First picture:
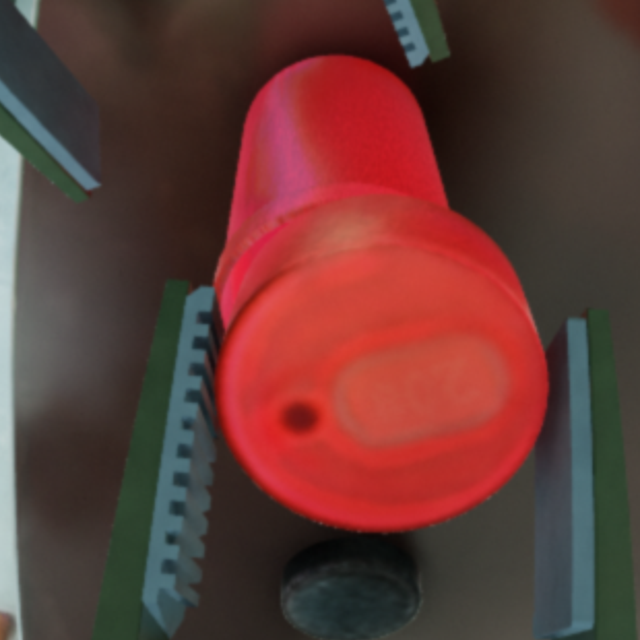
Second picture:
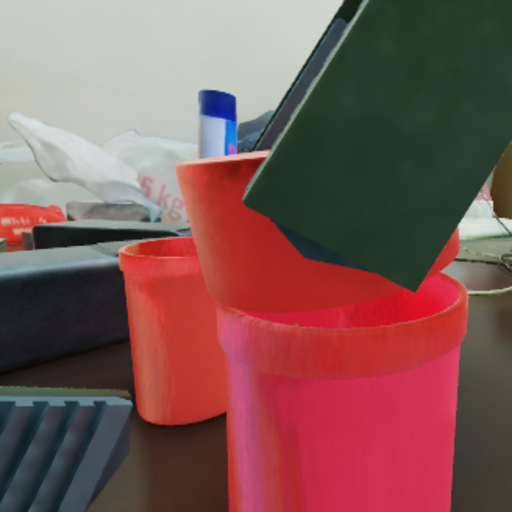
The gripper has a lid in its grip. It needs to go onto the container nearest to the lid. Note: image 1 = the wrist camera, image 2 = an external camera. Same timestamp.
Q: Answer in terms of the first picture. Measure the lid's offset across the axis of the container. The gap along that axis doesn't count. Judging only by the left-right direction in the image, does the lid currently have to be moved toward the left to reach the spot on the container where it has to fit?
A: Yes

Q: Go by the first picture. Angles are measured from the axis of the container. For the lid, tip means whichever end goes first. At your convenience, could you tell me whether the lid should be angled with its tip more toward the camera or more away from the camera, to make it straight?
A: Toward

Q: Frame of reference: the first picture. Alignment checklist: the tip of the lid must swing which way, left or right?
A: left
